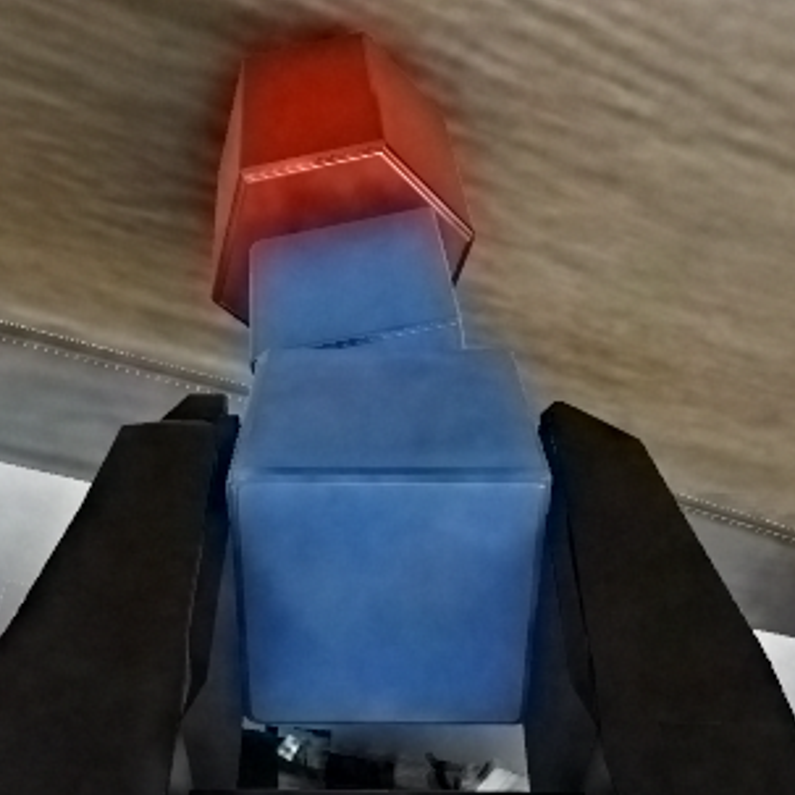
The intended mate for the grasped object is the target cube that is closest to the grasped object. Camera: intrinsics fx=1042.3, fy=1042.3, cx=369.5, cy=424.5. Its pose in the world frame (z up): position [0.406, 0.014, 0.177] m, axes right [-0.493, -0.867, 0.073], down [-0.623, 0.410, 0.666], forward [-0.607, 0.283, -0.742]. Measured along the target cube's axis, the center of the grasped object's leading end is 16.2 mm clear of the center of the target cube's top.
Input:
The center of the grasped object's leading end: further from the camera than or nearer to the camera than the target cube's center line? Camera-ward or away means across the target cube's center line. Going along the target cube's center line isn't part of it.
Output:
nearer

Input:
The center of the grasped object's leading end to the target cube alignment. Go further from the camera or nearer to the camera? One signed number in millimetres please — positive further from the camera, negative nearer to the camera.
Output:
8

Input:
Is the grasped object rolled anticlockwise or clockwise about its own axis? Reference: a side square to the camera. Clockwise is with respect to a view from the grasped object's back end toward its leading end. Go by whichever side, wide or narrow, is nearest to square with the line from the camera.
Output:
clockwise

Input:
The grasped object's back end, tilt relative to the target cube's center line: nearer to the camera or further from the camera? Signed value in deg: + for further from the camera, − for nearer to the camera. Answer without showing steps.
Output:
-16

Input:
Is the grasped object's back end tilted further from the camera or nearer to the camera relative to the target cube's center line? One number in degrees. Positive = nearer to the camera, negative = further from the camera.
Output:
16

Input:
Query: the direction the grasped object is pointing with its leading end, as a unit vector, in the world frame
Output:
[-0.27, 0.07, -0.96]

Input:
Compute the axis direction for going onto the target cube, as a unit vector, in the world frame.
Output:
[0.00, 0.00, -1.00]

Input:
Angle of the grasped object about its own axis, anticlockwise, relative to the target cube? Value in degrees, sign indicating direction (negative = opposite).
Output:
-11

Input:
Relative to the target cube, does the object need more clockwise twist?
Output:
No.

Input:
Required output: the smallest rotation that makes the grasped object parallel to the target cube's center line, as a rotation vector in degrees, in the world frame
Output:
[-4, -16, 0]

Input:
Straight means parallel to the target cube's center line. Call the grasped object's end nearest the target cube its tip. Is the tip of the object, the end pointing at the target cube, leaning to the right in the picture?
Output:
Yes

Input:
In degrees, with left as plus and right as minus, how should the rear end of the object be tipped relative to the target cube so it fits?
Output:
-3°

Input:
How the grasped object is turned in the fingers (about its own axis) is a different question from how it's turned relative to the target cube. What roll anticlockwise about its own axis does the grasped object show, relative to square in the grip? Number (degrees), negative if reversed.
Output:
0

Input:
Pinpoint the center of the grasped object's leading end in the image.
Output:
[383, 462]

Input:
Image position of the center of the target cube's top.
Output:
[373, 424]

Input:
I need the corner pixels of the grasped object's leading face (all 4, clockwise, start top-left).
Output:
[256, 347], [514, 348], [498, 566], [266, 565]

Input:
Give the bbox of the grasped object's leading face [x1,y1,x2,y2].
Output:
[256, 347, 514, 566]

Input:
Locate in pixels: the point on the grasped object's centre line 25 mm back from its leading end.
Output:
[386, 582]

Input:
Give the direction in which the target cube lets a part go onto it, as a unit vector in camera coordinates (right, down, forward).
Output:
[-0.07, -0.67, 0.74]

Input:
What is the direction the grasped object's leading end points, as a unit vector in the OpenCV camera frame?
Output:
[0.00, -0.44, 0.90]

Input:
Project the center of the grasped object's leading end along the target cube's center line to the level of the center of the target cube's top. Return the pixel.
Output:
[373, 377]
